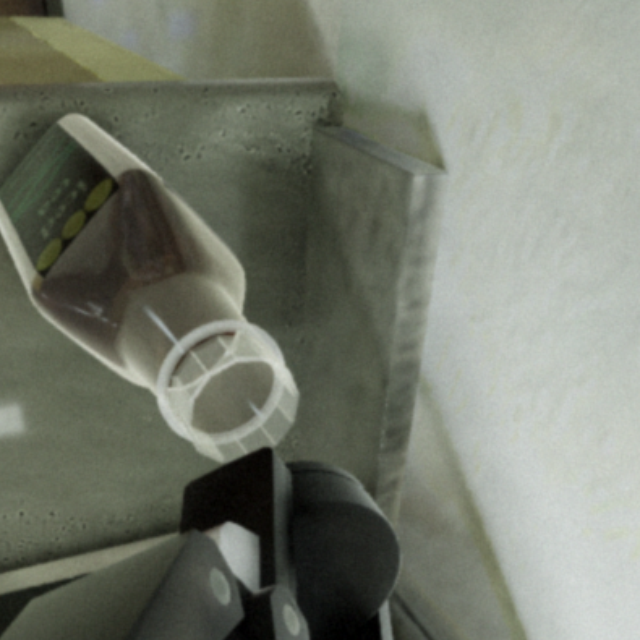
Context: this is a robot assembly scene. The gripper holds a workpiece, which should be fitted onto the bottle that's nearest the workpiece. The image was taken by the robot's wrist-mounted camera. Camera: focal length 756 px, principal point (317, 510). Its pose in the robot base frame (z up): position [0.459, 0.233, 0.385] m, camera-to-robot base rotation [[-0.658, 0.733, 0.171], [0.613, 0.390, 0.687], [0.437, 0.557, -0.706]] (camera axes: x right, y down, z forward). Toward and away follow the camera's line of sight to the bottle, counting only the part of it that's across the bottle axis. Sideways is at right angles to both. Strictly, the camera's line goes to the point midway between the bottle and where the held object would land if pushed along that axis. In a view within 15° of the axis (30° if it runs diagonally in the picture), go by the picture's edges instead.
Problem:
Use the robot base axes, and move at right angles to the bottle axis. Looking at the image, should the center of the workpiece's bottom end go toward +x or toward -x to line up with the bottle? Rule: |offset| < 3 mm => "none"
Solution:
-x
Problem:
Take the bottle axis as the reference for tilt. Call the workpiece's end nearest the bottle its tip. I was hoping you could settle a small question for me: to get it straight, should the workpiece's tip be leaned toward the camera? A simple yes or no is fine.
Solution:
Yes
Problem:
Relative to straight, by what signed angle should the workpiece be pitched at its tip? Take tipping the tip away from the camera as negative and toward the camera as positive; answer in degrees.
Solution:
+6°
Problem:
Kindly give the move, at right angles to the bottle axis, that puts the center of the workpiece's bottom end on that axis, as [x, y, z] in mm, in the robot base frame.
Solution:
[-7.6, 8.1, 0.0]
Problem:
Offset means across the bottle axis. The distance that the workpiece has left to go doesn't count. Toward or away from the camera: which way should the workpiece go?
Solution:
Away from the camera
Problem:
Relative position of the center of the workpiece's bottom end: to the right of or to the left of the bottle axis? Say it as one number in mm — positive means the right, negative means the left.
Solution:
-9.5
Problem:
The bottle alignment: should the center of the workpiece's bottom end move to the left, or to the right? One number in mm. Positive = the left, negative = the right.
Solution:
-9.5
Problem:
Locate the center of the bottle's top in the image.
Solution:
(244, 411)
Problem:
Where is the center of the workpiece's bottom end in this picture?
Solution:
(288, 535)
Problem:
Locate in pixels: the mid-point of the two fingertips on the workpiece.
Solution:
(293, 534)
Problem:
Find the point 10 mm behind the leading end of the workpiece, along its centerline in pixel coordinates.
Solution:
(303, 562)
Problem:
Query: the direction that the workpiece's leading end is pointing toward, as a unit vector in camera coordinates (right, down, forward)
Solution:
[-0.34, -0.53, 0.78]
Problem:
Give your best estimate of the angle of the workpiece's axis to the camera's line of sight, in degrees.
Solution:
40
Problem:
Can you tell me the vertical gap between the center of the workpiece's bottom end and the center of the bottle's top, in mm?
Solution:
54.5
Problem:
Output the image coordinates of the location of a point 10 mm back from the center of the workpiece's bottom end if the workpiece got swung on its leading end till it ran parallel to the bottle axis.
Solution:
(307, 563)
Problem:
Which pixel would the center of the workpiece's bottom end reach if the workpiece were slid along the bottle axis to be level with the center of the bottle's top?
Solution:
(205, 418)
